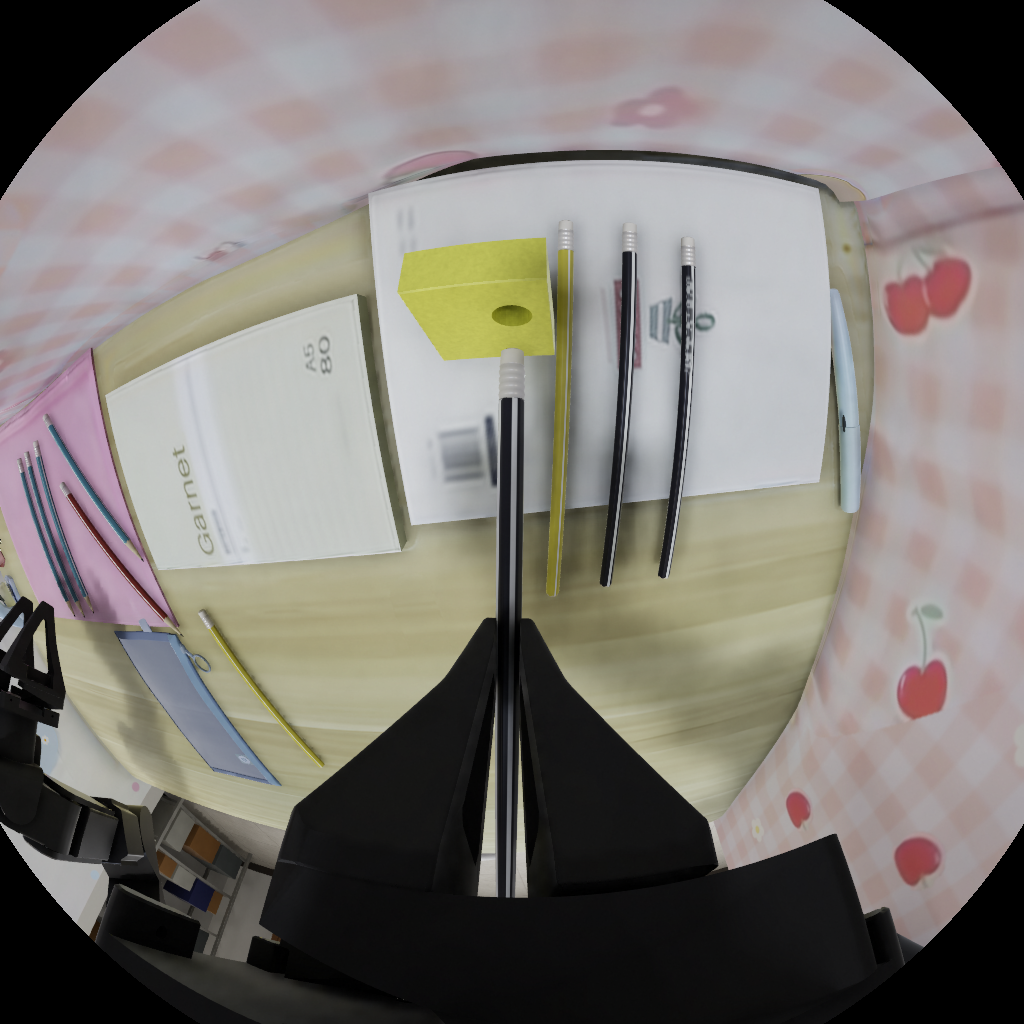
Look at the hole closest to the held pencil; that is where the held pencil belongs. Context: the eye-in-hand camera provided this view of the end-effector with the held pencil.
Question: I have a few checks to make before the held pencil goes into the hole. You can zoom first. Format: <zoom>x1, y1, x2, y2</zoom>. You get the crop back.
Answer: <zoom>400, 270, 610, 480</zoom>
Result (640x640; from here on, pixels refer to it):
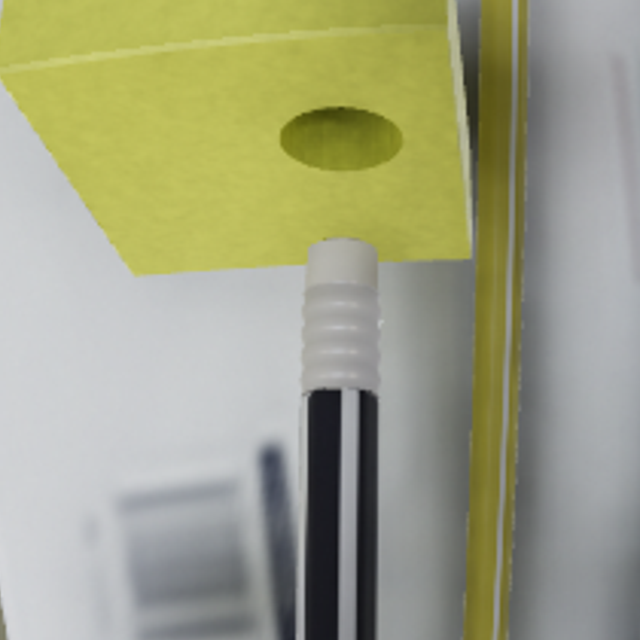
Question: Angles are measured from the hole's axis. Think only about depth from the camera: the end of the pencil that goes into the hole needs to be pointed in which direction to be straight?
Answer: Away from the camera
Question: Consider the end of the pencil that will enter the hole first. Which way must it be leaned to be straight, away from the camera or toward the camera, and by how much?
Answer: Away from the camera, 4°
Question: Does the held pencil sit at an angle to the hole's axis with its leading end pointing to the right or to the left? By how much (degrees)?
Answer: 0°
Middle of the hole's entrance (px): [341, 140]
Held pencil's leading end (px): [342, 246]
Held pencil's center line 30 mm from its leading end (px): [338, 558]
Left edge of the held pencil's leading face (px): [306, 246]
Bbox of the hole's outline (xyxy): [279, 106, 403, 171]
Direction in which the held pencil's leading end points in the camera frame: [0.01, -1.00, 0.03]
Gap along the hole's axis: 11.9 mm
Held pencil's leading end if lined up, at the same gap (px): [338, 245]
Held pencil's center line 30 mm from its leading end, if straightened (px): [335, 553]
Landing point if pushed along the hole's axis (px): [344, 141]
